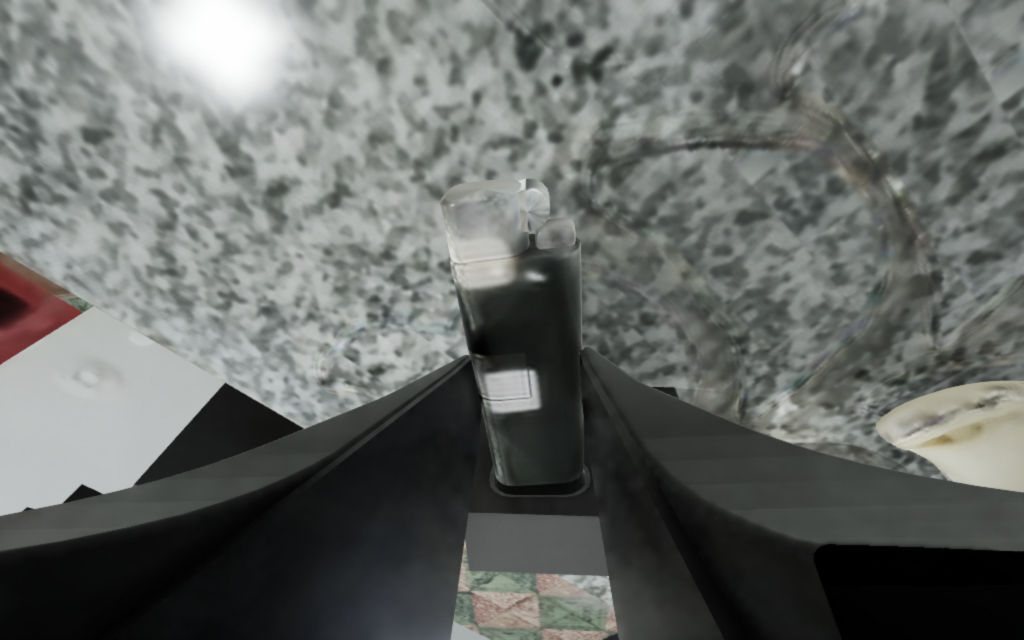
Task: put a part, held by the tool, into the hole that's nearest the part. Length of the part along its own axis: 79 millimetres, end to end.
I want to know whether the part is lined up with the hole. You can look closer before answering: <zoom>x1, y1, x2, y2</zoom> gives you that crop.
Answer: <zoom>330, 190, 750, 610</zoom>
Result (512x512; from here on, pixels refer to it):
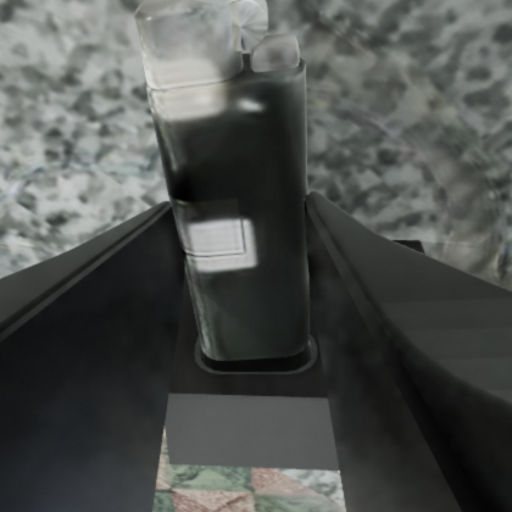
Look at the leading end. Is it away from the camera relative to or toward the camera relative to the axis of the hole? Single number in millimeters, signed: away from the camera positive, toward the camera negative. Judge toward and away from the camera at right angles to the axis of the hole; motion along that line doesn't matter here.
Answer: -0.1
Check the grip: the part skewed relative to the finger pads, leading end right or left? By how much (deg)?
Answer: left, 1 deg
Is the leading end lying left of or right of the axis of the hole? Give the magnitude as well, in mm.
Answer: left, 0.1 mm
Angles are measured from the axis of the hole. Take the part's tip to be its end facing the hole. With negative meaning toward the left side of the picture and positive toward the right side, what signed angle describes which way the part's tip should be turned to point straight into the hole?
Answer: -5°
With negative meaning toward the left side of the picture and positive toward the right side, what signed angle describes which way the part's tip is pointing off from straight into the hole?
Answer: +5°
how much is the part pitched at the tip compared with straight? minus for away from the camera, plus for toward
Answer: -4°
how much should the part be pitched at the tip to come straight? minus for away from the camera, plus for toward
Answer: +4°
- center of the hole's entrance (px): (255, 347)
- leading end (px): (255, 339)
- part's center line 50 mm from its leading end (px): (233, 157)
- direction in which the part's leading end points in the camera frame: [0.11, 0.81, 0.57]
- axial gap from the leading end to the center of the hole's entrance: 2.8 mm
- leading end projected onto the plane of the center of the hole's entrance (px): (255, 347)
